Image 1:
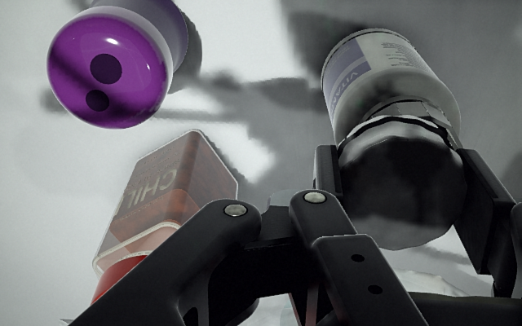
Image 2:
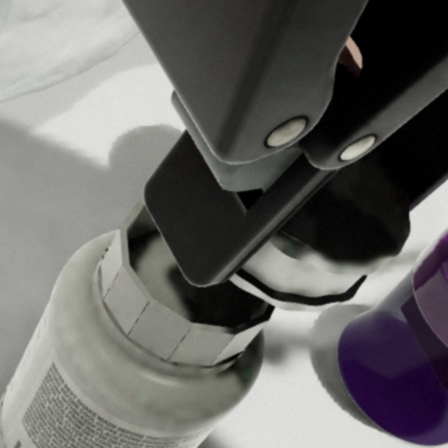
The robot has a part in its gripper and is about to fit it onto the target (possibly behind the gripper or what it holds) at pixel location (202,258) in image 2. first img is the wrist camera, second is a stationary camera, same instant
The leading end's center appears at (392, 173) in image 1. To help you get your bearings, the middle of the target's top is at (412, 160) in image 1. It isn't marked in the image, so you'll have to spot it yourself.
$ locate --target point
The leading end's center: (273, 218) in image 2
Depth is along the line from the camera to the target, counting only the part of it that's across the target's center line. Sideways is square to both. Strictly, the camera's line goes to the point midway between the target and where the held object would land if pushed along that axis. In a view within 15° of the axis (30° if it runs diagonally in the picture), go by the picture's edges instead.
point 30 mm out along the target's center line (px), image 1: (437, 212)
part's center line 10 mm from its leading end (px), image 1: (397, 188)
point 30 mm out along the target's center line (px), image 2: (271, 154)
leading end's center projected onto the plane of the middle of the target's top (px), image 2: (246, 256)
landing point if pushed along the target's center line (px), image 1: (384, 154)
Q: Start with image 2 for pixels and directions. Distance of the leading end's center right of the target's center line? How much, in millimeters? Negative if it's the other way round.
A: 6.7
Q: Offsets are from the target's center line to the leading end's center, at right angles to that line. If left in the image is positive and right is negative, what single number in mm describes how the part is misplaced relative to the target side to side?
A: -6.7 mm
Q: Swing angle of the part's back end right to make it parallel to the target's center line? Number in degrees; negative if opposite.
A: -5
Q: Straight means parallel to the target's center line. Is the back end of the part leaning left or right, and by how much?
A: Right, 5°
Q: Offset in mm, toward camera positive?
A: -7.3 mm
